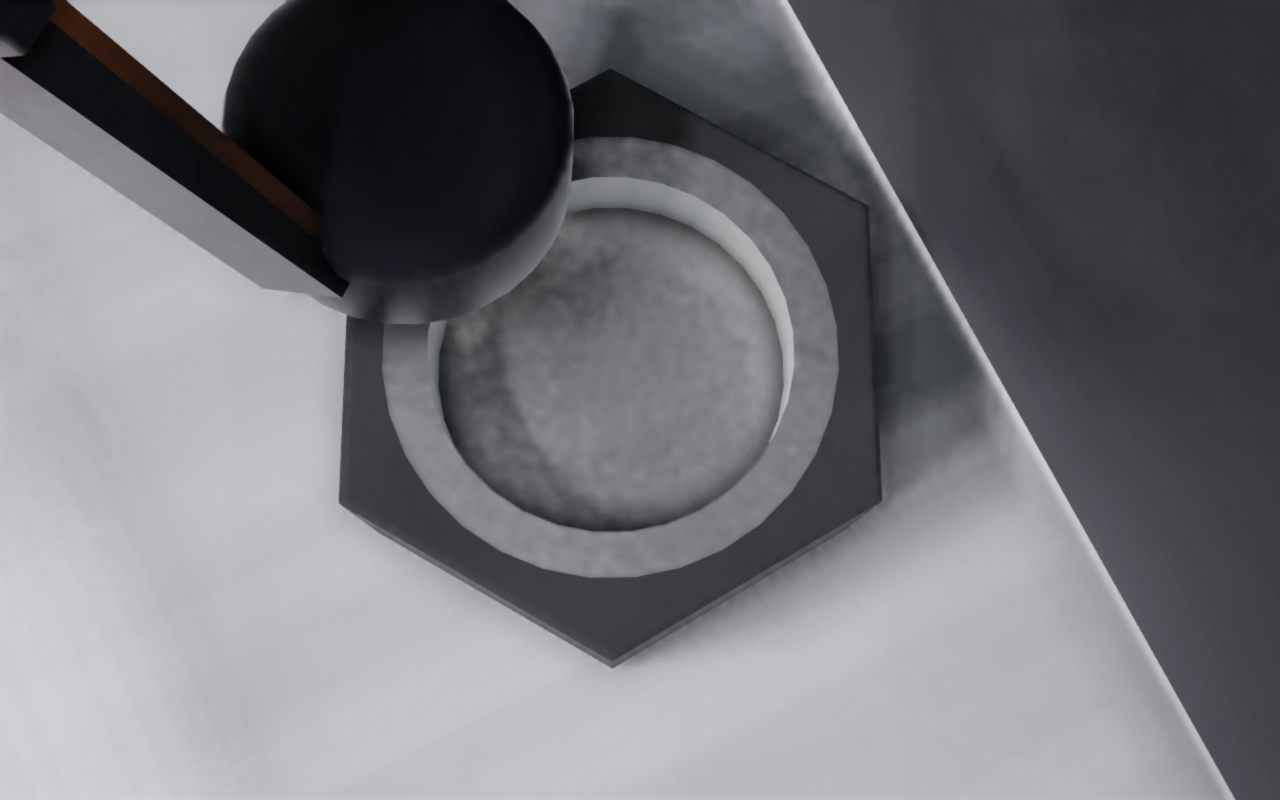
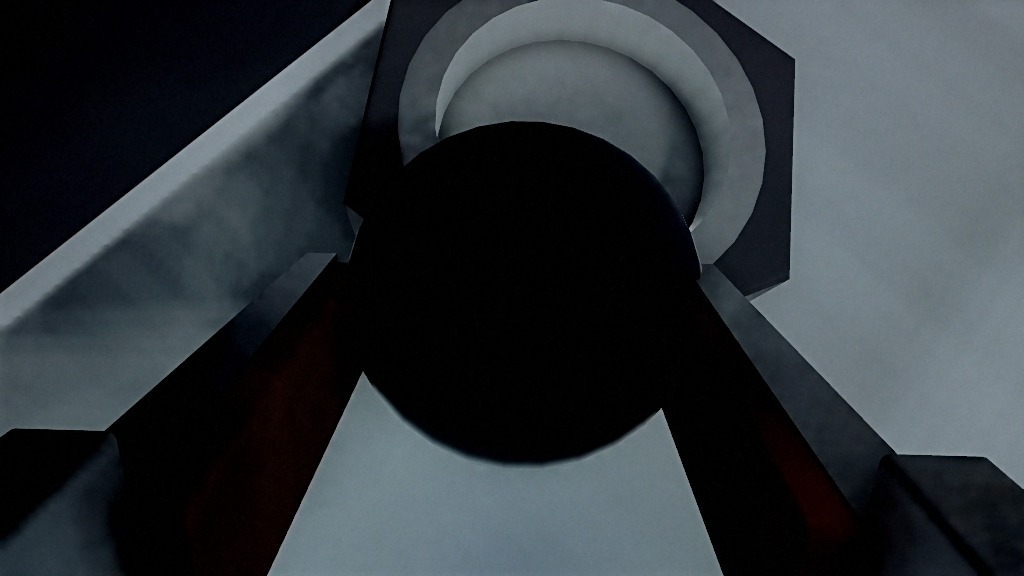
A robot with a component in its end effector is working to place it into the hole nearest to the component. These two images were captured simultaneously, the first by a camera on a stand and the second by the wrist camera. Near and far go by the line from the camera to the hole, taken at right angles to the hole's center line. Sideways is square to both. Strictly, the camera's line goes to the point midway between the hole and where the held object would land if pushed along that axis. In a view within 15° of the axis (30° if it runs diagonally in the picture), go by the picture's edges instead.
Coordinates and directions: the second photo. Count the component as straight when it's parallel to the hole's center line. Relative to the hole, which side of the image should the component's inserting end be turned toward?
Left

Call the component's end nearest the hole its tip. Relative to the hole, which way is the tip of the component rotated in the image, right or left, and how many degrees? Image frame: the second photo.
Right, 6 degrees

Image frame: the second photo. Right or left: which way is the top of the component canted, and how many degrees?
Left, 6 degrees

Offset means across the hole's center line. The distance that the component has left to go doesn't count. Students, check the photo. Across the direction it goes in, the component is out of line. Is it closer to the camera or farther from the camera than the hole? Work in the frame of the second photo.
Closer

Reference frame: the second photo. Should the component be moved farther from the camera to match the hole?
Yes
